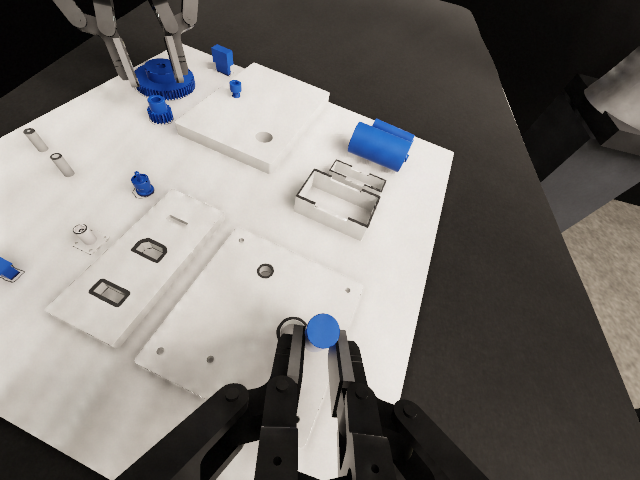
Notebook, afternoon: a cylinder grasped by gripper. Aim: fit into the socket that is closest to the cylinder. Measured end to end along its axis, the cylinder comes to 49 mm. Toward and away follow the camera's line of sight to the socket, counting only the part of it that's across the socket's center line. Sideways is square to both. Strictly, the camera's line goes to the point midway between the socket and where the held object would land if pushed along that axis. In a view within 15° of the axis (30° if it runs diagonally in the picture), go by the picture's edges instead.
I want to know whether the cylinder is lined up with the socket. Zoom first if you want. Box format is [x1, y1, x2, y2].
[250, 280, 350, 380]
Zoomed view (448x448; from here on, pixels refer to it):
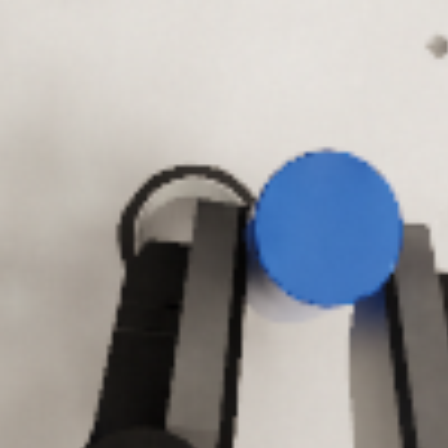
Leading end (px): (289, 263)
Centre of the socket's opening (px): (194, 235)
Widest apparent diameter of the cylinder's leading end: 120 px
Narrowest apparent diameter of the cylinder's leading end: 113 px
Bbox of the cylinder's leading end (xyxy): [232, 204, 345, 324]
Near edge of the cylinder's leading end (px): (266, 319)
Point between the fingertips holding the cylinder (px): (301, 312)
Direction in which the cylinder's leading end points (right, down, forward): [-0.10, 0.40, 0.91]
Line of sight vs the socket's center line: 16 degrees
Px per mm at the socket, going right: 6.8
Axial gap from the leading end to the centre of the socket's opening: 9.8 mm
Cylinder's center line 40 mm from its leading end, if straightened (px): (339, 173)
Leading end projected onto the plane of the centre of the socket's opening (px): (279, 280)

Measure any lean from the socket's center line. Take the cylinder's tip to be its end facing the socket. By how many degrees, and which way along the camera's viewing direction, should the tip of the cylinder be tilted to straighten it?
10° toward the camera

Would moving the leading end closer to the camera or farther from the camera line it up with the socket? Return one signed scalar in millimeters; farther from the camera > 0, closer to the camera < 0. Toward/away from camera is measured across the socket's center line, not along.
0.8
